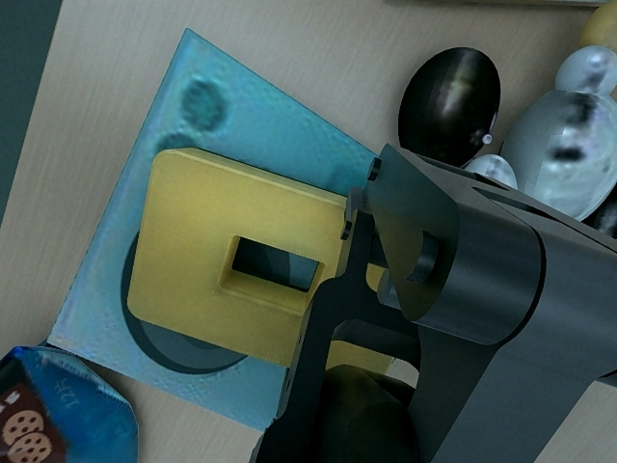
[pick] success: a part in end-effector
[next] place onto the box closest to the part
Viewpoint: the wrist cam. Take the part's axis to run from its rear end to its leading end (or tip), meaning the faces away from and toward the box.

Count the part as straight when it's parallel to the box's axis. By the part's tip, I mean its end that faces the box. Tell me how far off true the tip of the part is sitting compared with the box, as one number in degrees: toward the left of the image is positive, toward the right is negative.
-6°

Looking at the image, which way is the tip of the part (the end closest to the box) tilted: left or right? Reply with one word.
right

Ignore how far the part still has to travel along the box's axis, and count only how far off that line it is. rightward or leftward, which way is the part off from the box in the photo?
rightward

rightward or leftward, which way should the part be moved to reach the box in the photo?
leftward

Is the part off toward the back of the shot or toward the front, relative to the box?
Toward the front

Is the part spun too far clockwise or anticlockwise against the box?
anticlockwise

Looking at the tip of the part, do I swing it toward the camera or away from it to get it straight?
Toward
